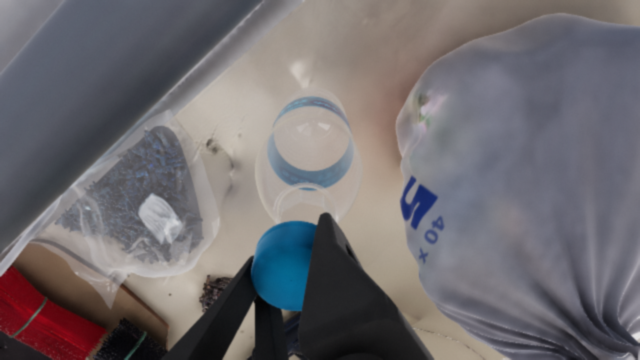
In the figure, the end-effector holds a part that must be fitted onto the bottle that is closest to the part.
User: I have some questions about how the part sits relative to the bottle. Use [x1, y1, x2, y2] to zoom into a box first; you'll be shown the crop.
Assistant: [230, 180, 370, 320]
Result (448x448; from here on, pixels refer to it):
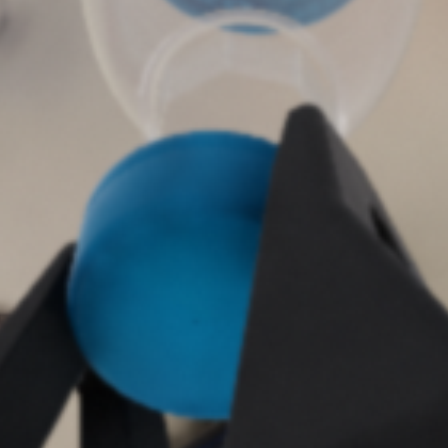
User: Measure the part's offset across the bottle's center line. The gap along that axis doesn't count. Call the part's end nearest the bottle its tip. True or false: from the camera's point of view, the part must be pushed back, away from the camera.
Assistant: False
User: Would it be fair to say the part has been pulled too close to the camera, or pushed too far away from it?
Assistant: pushed
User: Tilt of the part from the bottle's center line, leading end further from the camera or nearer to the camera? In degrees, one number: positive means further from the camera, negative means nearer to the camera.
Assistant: -6
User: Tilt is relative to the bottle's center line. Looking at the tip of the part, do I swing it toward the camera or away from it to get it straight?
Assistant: Away
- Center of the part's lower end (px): (216, 240)
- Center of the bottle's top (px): (240, 151)
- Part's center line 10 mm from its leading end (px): (210, 295)
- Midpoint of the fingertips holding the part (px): (211, 207)
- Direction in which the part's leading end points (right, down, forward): [0.01, -0.46, 0.89]
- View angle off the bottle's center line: 28°
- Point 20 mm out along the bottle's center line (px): (234, 229)
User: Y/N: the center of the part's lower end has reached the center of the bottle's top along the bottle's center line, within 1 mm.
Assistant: No
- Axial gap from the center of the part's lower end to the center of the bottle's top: 1.9 cm
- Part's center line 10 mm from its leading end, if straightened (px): (211, 287)
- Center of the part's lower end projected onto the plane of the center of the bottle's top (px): (223, 165)
